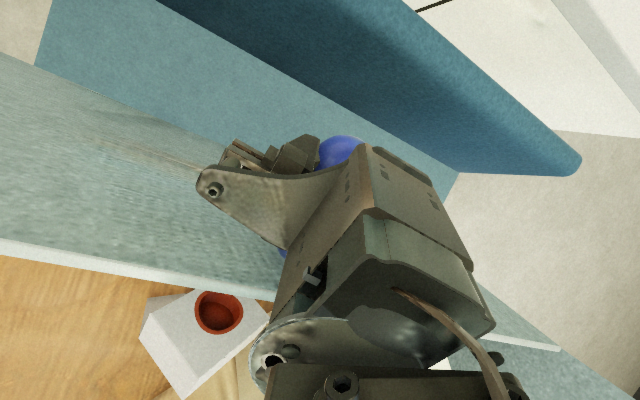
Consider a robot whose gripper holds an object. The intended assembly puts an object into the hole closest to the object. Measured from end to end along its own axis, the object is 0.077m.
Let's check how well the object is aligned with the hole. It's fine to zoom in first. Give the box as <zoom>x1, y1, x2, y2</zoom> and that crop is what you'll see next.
<zoom>180, 220, 360, 400</zoom>
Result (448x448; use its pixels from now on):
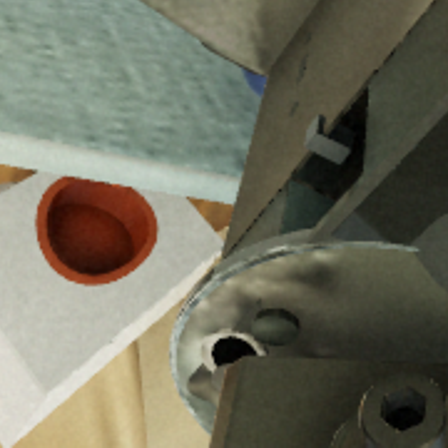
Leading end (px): (261, 94)
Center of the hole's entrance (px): (98, 225)
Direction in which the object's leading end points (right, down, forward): [-0.53, 0.82, 0.23]
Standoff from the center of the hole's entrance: 77.5 mm
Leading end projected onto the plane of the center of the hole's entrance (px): (132, 269)
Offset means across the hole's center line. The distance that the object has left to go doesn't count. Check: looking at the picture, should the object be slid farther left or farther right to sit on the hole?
Farther left
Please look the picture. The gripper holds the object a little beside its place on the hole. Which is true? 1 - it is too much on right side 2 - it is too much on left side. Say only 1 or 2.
1
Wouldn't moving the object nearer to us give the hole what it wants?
No
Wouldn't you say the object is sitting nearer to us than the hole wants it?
Yes
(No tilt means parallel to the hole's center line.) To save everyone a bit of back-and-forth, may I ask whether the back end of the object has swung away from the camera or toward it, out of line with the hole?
Away
